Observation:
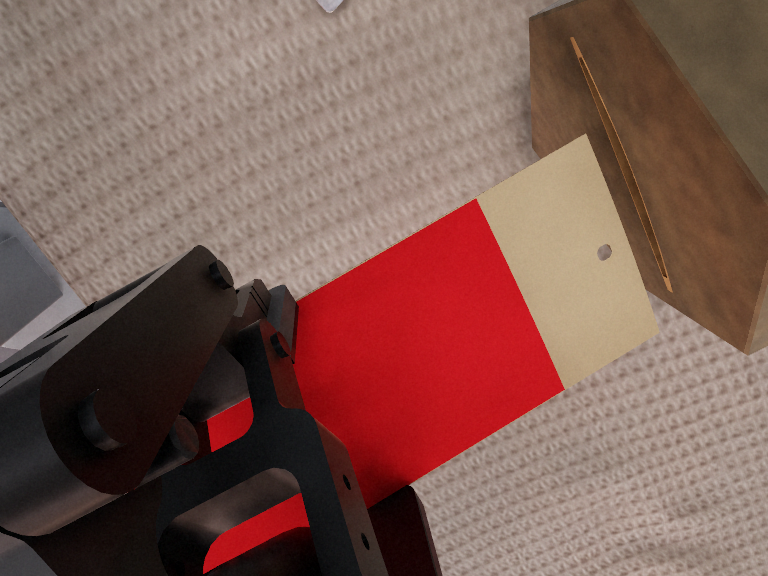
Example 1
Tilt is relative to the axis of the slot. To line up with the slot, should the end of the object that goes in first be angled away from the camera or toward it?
toward

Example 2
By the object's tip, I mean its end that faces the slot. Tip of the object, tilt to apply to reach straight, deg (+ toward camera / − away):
9°

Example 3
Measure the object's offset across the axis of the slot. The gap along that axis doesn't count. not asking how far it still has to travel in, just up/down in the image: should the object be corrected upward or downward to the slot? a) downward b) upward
b

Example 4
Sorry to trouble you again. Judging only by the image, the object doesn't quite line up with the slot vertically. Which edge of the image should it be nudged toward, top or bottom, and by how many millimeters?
Top, 16.2 mm

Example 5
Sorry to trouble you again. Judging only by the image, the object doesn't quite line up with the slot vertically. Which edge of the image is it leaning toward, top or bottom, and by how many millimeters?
Bottom, 16.2 mm

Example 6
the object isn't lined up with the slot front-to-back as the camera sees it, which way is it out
back, away from the camera

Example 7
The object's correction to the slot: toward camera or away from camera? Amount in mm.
Toward camera, 2.6 mm.
